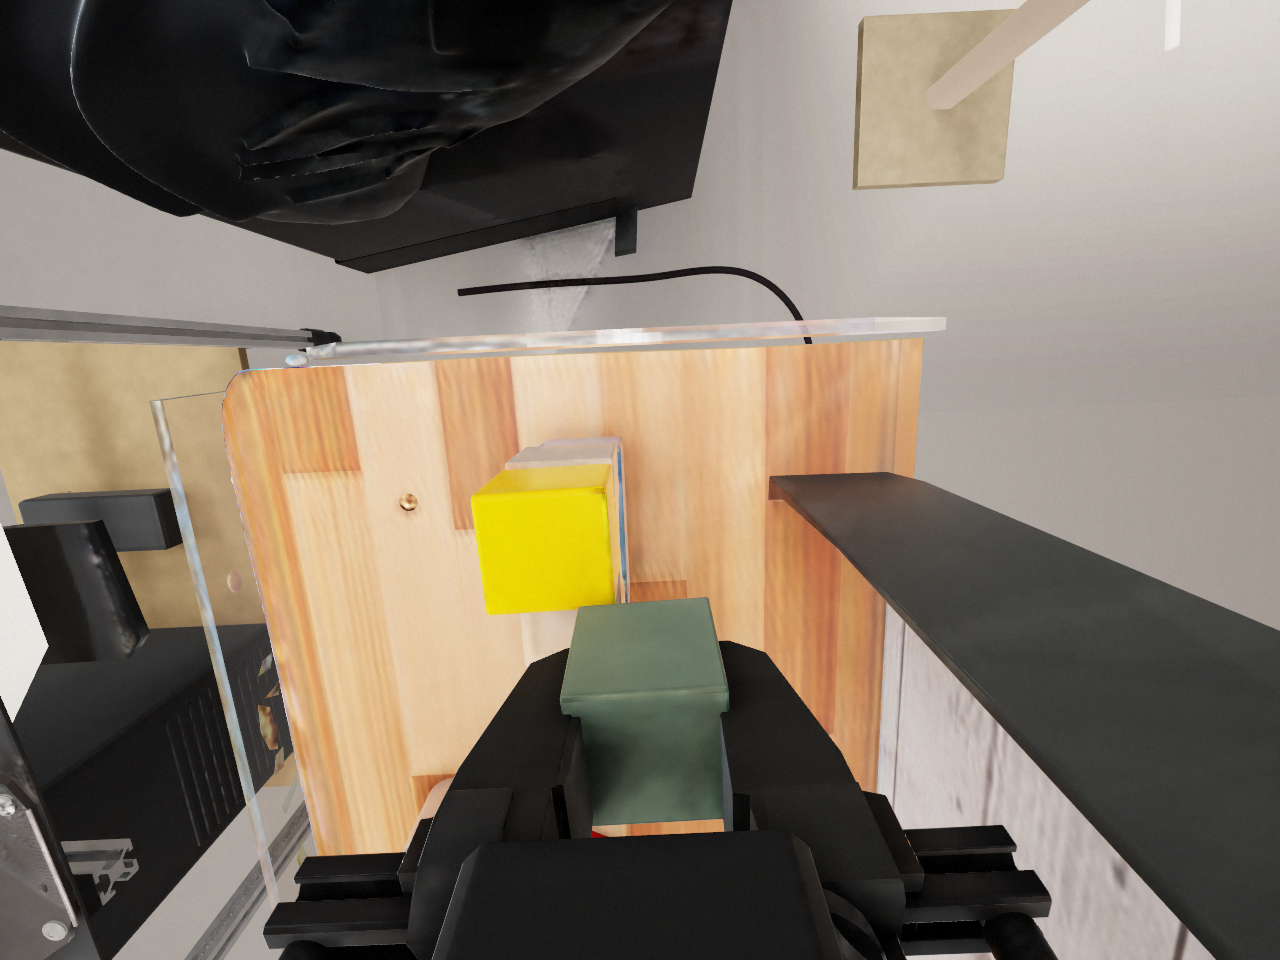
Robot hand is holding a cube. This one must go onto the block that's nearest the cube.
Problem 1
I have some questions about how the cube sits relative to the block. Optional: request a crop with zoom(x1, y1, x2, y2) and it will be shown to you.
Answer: zoom(520, 430, 970, 880)
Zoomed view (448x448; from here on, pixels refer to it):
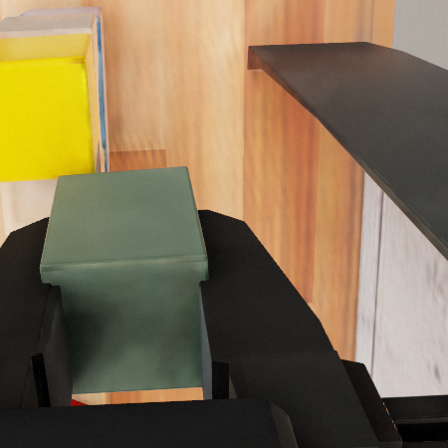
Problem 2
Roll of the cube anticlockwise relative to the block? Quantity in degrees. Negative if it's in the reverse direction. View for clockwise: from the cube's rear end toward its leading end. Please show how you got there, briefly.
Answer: Across its leading end, its midline runs from x=65, y=231 to x=190, y=222
Matched to the block, that would run from x=65, y=229 to x=190, y=224
So it's rolled about 2° anticlockwise
So: +2
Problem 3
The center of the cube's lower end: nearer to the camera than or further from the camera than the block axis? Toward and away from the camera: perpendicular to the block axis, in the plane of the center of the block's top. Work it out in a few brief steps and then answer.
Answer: Leading end at x=128, y=226, block at x=50, y=186
Gap along the axis ≈ 31.9 mm
Pushed straight on, it lands at x=125, y=166
Its miss has a component of 27.7 px nearer to the camera
Scale that way ≈ 3.25 px/mm
Offset = 27.7 / 3.25 = 8.5 mm
So: Nearer
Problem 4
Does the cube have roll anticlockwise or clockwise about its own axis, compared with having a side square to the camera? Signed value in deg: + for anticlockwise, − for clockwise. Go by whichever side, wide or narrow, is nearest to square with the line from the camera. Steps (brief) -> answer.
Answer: Across its leading end, its midline runs from x=65, y=231 to x=190, y=222
Square to the camera, that would run from x=65, y=228 to x=190, y=225
So it's rolled about 4° anticlockwise
So: +4
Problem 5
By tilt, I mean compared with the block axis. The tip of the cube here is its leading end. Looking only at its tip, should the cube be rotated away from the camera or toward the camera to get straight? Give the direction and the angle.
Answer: Away from the camera, 7°
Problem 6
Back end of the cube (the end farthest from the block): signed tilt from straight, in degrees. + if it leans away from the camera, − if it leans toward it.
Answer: 7°
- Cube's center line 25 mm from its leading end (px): x=129, y=315
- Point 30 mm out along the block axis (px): x=35, y=247
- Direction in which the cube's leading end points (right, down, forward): [0.00, -0.33, 0.94]
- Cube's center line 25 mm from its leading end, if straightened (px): x=131, y=302
